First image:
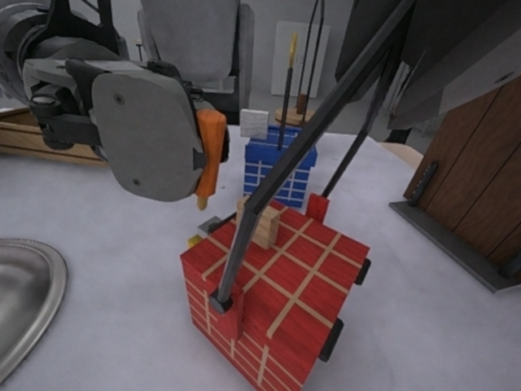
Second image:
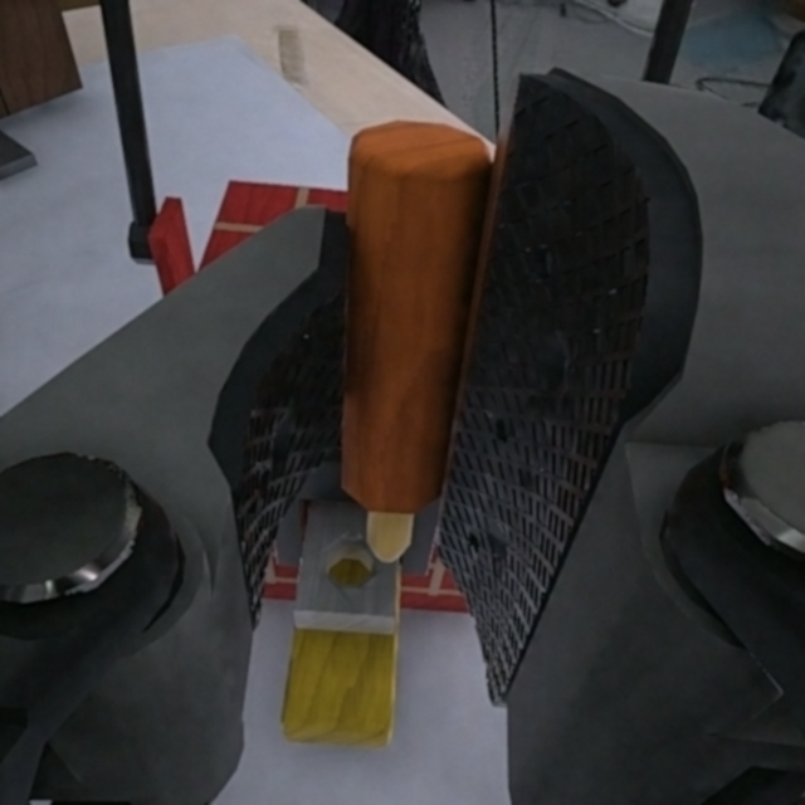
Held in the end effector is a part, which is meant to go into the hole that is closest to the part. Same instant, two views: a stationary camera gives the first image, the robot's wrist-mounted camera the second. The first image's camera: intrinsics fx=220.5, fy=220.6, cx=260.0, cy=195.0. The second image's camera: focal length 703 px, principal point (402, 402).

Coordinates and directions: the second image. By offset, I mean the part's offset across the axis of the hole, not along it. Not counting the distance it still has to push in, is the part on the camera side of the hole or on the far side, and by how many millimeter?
On the camera side, 5.6 mm.
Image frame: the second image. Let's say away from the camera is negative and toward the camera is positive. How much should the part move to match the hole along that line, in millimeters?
-5.6 mm
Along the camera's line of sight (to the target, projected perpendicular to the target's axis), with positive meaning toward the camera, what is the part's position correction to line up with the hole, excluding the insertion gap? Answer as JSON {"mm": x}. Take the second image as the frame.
{"mm": -5.6}
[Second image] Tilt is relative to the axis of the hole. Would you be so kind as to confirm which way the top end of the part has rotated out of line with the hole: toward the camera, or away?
Away
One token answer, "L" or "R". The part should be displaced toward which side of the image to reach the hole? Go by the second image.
L
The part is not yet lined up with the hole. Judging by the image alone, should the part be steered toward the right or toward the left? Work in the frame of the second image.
Toward the left
